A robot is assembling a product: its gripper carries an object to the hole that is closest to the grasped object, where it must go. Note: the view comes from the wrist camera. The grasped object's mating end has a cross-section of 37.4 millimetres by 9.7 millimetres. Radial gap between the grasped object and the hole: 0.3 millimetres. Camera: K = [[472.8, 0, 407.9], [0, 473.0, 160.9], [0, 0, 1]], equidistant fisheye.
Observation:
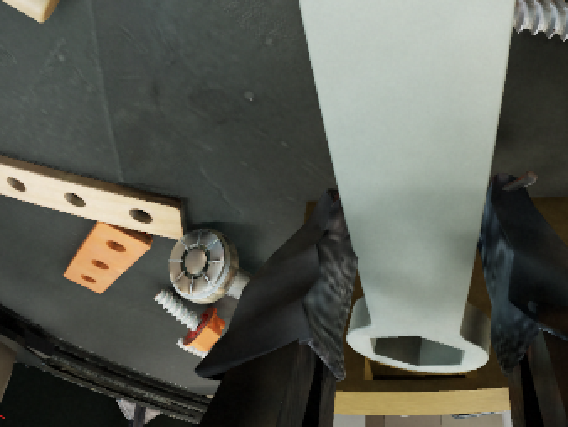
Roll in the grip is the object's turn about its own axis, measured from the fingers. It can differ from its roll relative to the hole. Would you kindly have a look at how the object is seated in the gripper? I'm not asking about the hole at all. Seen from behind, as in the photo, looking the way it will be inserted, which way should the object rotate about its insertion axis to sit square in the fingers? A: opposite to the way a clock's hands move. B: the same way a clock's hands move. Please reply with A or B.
A
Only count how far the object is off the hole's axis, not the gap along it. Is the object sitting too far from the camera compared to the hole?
No
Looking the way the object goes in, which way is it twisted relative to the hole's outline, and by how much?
Clockwise, 10°
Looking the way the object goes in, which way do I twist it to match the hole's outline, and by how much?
Counterclockwise, 10°
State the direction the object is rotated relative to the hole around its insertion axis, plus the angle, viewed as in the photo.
clockwise, 10°
